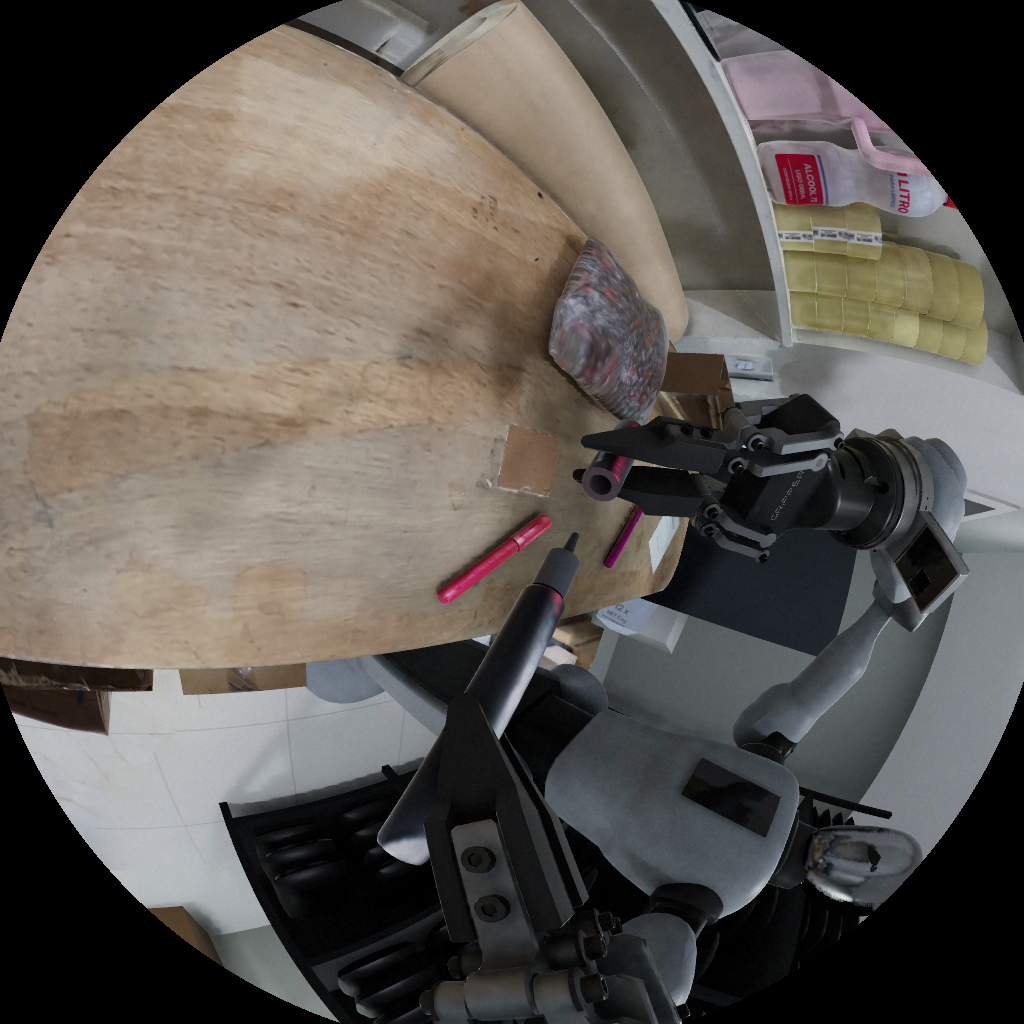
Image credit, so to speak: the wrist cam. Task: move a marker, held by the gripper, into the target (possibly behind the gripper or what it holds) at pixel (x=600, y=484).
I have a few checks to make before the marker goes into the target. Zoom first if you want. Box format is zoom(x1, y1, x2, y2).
zoom(470, 410, 650, 590)
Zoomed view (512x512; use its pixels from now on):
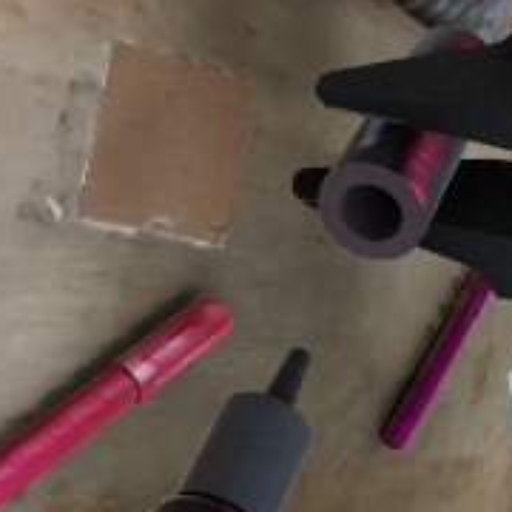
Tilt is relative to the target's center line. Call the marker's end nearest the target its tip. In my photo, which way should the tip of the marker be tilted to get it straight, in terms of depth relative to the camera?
Away from the camera
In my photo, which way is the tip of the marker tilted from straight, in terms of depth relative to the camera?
Toward the camera
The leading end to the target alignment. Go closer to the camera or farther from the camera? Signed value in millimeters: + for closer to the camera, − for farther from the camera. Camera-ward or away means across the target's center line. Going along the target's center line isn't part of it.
9.0
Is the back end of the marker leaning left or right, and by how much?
Right, 4°
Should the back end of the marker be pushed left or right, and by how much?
Left, 4°
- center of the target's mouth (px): x=370, y=212
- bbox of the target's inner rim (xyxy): [339, 183, 402, 241]
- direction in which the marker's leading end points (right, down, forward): [0.44, -0.65, 0.62]
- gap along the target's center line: 20.5 mm
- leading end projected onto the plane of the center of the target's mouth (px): x=353, y=261
